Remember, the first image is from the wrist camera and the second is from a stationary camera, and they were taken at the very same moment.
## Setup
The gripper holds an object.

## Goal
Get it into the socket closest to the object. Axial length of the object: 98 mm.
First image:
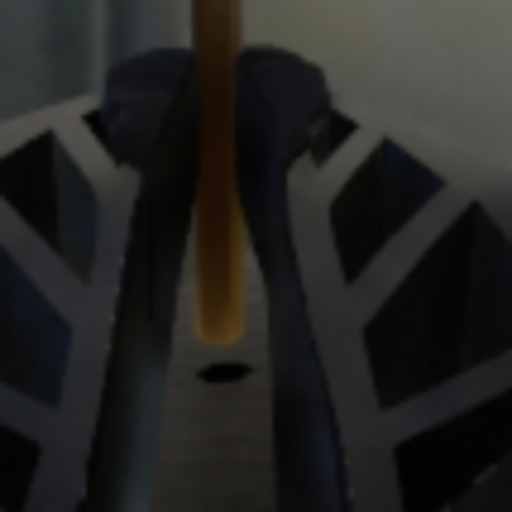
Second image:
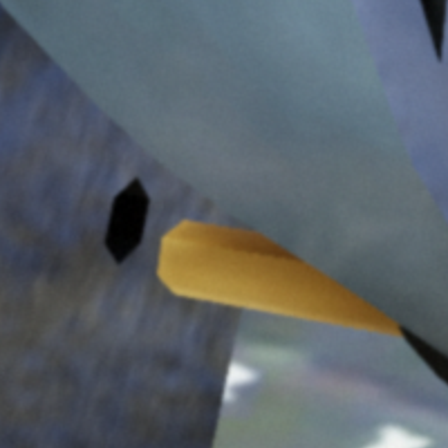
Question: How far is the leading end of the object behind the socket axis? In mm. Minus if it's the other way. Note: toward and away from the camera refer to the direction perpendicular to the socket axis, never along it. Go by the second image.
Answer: 1
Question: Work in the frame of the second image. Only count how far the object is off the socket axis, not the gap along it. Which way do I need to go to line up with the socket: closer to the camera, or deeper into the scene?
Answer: Closer to the camera.
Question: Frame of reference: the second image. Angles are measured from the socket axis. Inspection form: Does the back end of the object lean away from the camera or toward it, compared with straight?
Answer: The back end leans 11.3° toward the camera.
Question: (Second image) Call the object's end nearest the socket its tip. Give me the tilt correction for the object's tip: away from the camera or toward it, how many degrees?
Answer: Toward the camera, 11.3°
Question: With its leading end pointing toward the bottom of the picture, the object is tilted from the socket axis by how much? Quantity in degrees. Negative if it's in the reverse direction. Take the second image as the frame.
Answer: 3.7
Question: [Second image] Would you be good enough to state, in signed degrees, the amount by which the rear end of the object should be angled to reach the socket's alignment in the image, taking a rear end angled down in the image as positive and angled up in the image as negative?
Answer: +3.7°
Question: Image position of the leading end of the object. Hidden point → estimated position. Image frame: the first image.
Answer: (219, 333)
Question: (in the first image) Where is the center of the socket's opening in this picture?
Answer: (225, 372)
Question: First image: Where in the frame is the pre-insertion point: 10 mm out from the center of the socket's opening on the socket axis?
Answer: (213, 279)
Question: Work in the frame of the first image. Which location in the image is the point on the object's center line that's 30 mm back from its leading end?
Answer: (217, 54)
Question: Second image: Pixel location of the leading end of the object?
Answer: (179, 257)
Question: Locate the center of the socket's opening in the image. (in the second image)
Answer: (127, 221)
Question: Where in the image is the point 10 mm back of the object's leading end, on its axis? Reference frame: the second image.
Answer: (308, 280)
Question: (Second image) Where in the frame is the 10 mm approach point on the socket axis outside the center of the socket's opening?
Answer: (267, 256)
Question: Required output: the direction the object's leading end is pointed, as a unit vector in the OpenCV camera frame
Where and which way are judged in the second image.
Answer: [-0.76, -0.14, 0.64]
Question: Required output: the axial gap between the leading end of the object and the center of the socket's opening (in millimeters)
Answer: 3 mm
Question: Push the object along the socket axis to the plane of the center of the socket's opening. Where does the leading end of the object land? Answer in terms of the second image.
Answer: (131, 244)
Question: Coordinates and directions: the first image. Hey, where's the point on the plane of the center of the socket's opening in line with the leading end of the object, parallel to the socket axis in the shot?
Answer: (223, 364)
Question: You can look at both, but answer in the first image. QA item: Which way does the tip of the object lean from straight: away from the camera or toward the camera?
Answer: The tip leans 10.6° away from the camera.
